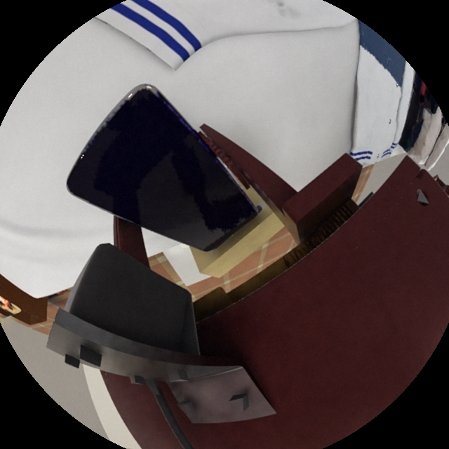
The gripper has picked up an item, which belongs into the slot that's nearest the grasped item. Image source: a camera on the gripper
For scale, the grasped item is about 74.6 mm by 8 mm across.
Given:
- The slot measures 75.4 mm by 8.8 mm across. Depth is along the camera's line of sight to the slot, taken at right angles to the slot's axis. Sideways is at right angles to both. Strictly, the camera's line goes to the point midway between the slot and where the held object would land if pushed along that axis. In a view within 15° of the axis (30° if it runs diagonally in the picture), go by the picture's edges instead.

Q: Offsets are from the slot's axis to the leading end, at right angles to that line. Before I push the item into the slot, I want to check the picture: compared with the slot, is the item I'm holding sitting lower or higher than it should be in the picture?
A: lower
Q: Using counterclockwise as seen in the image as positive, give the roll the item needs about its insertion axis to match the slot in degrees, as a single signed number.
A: 2
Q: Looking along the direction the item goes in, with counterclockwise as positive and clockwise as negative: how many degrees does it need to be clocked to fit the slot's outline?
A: 2°
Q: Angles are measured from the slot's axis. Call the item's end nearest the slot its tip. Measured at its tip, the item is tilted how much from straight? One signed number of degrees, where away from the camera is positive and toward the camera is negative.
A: +6°
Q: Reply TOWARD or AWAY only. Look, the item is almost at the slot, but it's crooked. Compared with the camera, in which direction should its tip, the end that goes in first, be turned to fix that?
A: TOWARD
